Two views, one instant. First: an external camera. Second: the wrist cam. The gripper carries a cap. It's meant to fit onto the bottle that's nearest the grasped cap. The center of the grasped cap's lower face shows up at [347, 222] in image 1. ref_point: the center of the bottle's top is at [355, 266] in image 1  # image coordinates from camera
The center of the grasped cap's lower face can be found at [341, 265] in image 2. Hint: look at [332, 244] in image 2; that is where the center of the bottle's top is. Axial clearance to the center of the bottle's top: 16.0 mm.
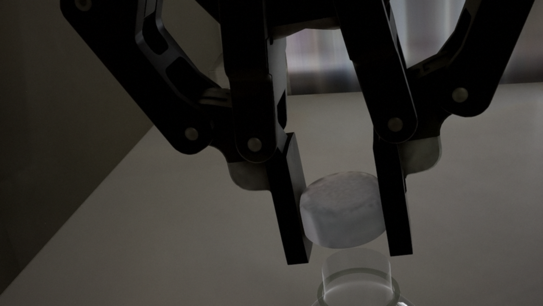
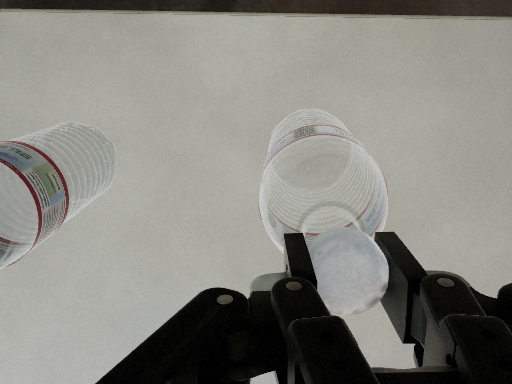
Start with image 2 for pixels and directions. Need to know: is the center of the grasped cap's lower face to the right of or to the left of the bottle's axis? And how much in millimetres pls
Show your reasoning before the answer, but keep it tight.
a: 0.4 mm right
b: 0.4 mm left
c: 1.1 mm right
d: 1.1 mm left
Leading end at [341, 265], bottle at [332, 244]
Gap along the axis ≈ 16.0 mm
Pushed straight on, it lands at [336, 248]
Its miss has a component of 2.9 px right
Scale that way ≈ 2.66 px/mm
Offset = 2.9 / 2.66 = 1.1 mm
Answer: c

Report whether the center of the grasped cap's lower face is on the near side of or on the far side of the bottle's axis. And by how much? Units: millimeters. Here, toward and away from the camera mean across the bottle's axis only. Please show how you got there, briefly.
Image 2: leading end at [341, 265], bottle at [332, 244]
Image 1: leading end at [347, 222], bottle at [355, 266]
Let g be the gap along the axis, d the offset away from image 2's camera, and s the offset to the right in image 2
s ≈ 1.1 mm
In image 2 it looks 7.9 mm out along the axis: 0.39 g + 0.92 d - 0.01 s = 7.9
In image 1 it looks 14.1 mm out along the axis: 0.82 g + 0.57 d - 0.09 s = 14.1
Solving: g = 16.1 mm, d = 1.8 mm
Answer: 1.8 mm to the far side

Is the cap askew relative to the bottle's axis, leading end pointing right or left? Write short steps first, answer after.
Leading end at [341, 265]
10 mm back along its center line: [347, 277]
If it were straight, that would be at [344, 278]
The difference has a component of 3.1 px right
At about 3.1 px/mm, that's 3.1 / 3.1 = 1.0 mm
Its back end leans asin(1.0 / 10) = 6° that way, so its leading end points left
Answer: left

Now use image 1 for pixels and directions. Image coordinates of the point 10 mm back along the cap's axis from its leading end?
[341, 196]

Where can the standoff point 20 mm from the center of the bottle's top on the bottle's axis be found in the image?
[350, 214]

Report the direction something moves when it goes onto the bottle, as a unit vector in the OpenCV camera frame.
[0.13, 0.90, 0.41]

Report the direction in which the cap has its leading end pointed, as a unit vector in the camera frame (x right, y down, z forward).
[0.22, 0.87, 0.45]

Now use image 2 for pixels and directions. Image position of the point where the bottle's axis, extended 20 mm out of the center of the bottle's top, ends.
[338, 266]

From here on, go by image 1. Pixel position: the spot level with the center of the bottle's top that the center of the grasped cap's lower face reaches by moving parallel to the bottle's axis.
[351, 264]

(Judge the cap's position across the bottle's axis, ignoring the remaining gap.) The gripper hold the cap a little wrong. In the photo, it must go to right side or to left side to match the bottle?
Right side

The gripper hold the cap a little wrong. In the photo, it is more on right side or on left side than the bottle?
Left side

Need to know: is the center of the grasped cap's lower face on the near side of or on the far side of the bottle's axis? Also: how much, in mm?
1.7 mm to the far side

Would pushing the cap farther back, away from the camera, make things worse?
Yes
